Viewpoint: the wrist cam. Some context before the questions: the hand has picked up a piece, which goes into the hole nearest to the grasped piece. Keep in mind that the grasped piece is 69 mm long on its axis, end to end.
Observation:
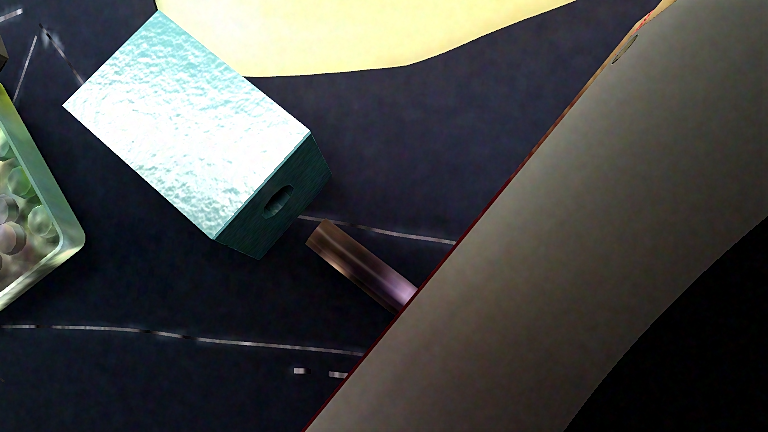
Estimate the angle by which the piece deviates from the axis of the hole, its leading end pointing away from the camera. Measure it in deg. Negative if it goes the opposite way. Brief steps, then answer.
If it were straight, the piece would be seen about 75° from end-on
It's seen about 84° from end-on
Its tail end leans 84 - 75 = 9° further from the camera, so its leading end points nearer to the camera
So: -9
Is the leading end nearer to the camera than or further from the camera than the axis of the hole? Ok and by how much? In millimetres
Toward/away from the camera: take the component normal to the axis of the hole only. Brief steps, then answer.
Leading end at (315, 231), hole at (278, 201)
Gap along the axis ≈ 13.9 mm
Pushed straight in, it lands at (283, 203)
Its miss has a component of 5.1 px further from the camera
Scale that way ≈ 1.13 px/mm
Offset = 5.1 / 1.13 = 4.5 mm
So: Further, 4.5 mm
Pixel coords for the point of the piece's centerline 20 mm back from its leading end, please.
(366, 271)
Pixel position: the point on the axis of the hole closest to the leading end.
(311, 230)
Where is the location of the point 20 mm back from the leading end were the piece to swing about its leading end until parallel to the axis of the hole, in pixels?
(364, 272)
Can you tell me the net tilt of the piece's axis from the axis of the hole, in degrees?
10°
